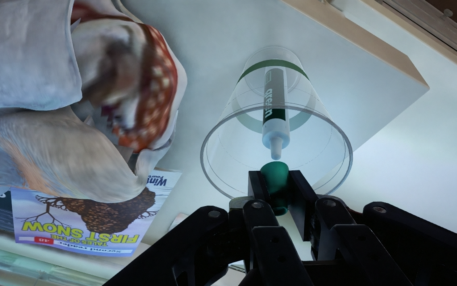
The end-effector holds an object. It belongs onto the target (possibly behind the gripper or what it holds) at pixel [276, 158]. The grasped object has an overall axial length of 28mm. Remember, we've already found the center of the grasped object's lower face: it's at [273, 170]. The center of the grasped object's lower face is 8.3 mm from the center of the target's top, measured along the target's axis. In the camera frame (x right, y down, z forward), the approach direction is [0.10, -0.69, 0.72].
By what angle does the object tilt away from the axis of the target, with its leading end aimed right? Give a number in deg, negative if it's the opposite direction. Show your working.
Leading end at [273, 170]
20 mm back along its center line: [277, 199]
If it were straight, that would be at [274, 198]
The difference has a component of 3.0 px right
At about 1.87 px/mm, that's 3.0 / 1.87 = 1.6 mm
Its rear end leans asin(1.6 / 20) = 5° that way, so its leading end points left
Answer: -5
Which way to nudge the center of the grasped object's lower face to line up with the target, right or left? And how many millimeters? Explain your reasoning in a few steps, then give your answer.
Leading end at [273, 170], target at [276, 158]
Gap along the axis ≈ 8.3 mm
Pushed straight on, it lands at [273, 159]
Its miss has a component of 2.7 px left
Scale that way ≈ 1.67 px/mm
Offset = 2.7 / 1.67 = 1.6 mm
Answer: 1.6 mm right
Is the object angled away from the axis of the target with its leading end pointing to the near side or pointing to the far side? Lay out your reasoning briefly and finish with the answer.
If it were straight, the object would be seen about 49° from end-on
It's seen about 52° from end-on
Its rear end leans 52 - 49 = 3° to the far side, so its leading end points to the near side
Answer: near side
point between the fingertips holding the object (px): [273, 186]
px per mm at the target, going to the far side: 1.1
